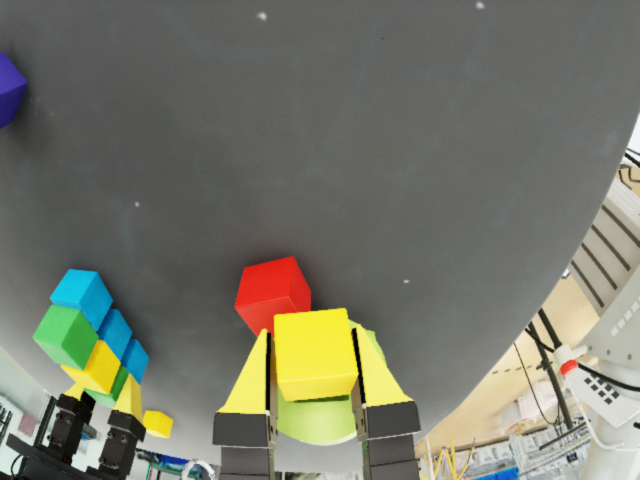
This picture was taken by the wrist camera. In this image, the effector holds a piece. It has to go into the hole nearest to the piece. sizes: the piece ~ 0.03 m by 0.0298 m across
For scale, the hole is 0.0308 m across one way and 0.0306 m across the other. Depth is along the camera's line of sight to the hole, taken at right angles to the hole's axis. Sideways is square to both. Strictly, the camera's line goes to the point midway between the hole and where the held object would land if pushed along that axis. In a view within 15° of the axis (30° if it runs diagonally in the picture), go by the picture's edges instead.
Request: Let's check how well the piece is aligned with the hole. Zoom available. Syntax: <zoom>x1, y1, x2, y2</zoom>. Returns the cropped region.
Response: <zoom>240, 310, 380, 450</zoom>
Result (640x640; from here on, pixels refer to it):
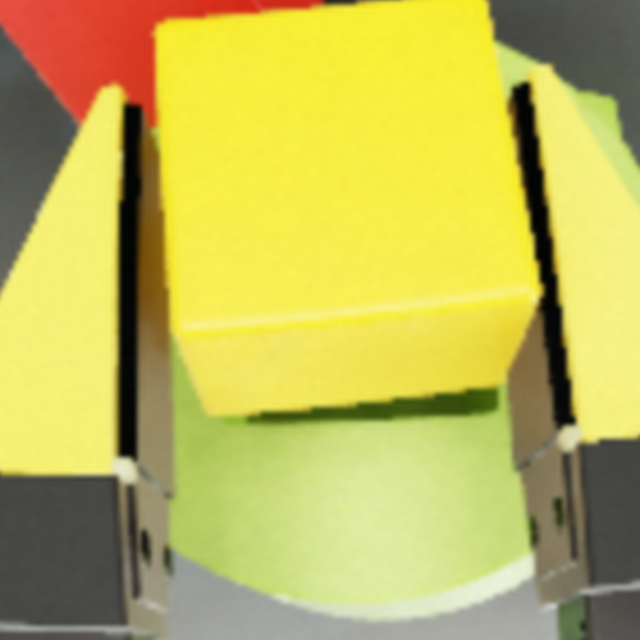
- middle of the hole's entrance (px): (355, 292)
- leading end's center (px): (340, 267)
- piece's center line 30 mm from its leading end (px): (338, 153)
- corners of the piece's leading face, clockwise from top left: (185, 151), (463, 123), (508, 385), (205, 418)
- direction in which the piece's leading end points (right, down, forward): [-0.01, 0.68, 0.74]
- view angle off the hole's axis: 17°
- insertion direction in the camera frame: [0.10, 0.65, 0.76]
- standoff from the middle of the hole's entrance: 17 mm
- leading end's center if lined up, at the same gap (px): (337, 248)
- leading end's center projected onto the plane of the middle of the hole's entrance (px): (357, 310)
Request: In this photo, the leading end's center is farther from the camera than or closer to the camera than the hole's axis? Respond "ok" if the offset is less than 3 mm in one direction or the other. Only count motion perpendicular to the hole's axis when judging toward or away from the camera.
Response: ok
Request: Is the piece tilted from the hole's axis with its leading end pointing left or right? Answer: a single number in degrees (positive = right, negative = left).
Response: -7
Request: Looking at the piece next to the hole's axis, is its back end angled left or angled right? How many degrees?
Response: right, 7°
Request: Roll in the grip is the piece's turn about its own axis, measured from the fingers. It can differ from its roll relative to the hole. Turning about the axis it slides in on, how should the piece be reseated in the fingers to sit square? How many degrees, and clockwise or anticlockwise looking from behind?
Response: 6 degrees clockwise
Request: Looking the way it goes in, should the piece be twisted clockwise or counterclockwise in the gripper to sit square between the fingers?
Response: It should be twisted clockwise in the gripper.
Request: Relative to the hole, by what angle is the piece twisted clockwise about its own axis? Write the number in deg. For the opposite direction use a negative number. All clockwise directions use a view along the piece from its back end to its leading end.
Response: -6
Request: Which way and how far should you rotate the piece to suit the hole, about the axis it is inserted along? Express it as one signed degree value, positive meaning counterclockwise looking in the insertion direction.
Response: -6°
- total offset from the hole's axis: 2 mm
